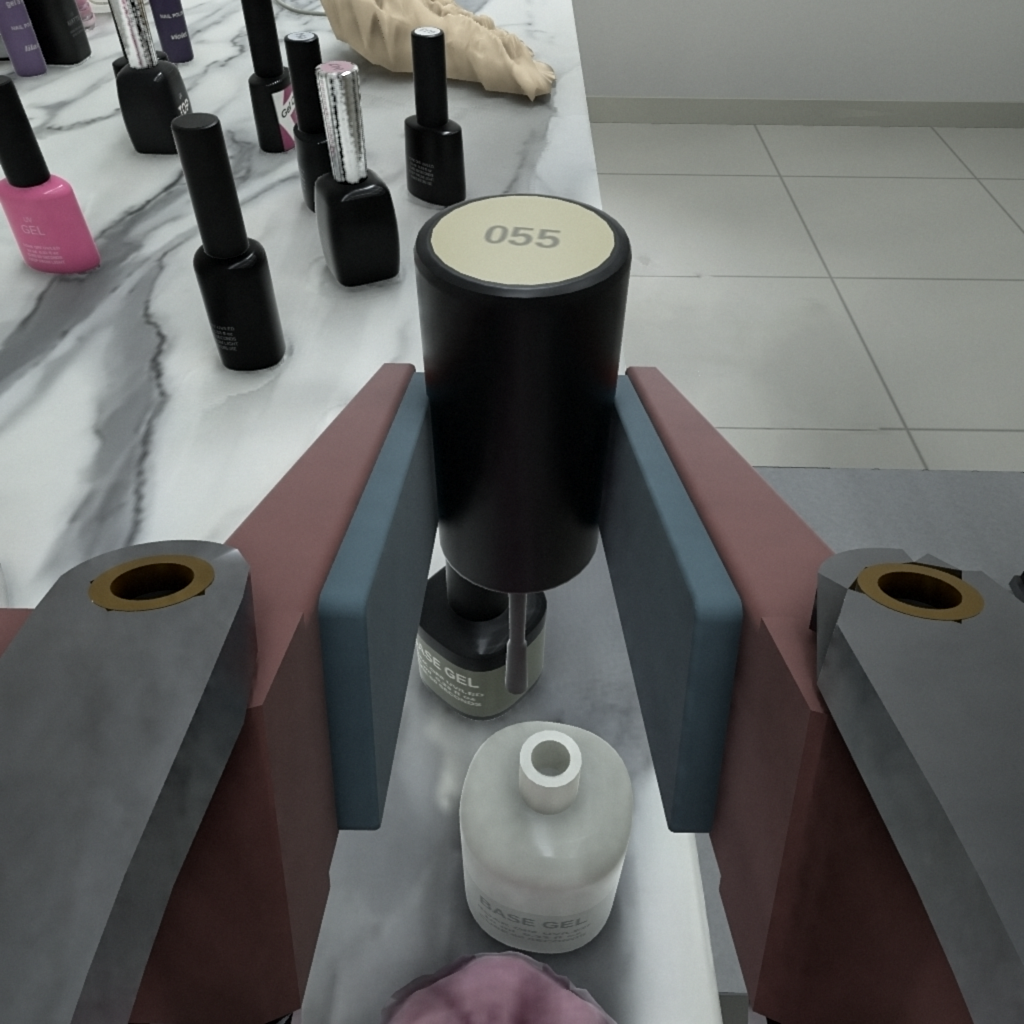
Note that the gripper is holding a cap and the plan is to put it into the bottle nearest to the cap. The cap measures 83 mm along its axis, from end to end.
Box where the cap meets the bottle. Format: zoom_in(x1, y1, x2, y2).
zoom_in(360, 550, 670, 860)
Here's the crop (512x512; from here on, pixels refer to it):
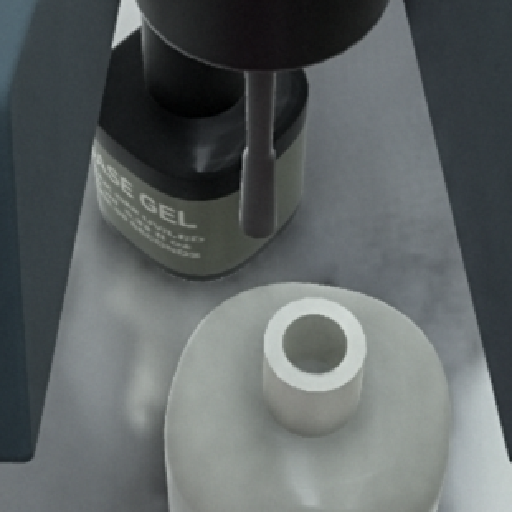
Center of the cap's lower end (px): (258,222)
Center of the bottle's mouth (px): (314,343)
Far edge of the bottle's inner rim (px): (316,313)
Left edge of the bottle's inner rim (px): (281,341)
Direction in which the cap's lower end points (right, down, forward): [0.00, 0.70, 0.71]
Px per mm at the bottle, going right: 9.2
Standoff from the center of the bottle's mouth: 14.4 mm
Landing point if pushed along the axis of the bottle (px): (256,293)
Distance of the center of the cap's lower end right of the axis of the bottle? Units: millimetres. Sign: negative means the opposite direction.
-6.7
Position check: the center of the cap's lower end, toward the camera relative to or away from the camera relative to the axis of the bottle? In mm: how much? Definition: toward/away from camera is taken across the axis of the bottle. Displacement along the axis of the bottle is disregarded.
Away, 5.7 mm
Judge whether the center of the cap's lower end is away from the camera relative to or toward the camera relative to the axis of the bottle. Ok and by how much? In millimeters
Away, 5.7 mm
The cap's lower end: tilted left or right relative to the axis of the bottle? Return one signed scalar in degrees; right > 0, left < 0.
0.3
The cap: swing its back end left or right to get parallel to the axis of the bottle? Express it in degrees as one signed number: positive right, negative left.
0.3
